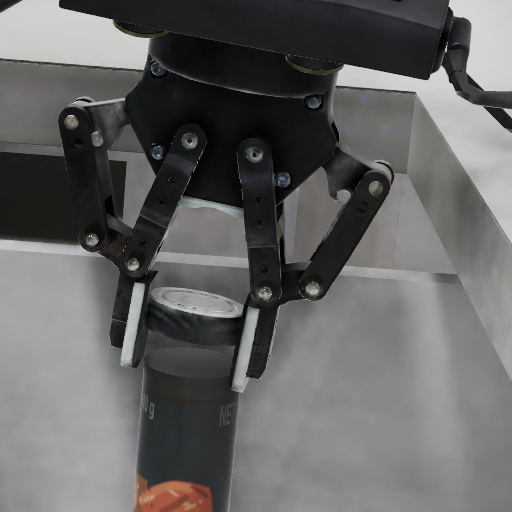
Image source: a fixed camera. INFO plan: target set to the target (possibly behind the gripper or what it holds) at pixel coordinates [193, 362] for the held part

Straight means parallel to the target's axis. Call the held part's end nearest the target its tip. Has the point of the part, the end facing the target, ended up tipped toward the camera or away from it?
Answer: Toward the camera
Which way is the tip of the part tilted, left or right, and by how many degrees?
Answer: Left, 6 degrees
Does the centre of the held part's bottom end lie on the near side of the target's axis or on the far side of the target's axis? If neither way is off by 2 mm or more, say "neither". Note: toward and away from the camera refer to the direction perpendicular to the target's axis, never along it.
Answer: neither
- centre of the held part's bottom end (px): x=192, y=331
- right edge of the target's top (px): x=242, y=366
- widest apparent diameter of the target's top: 99 px
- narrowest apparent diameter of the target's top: 31 px
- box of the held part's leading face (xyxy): [143, 317, 241, 346]
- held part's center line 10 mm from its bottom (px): x=197, y=307
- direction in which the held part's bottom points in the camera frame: [-0.19, 0.96, 0.19]
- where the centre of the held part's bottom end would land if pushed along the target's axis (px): x=189, y=363
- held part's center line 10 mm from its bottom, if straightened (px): x=194, y=308
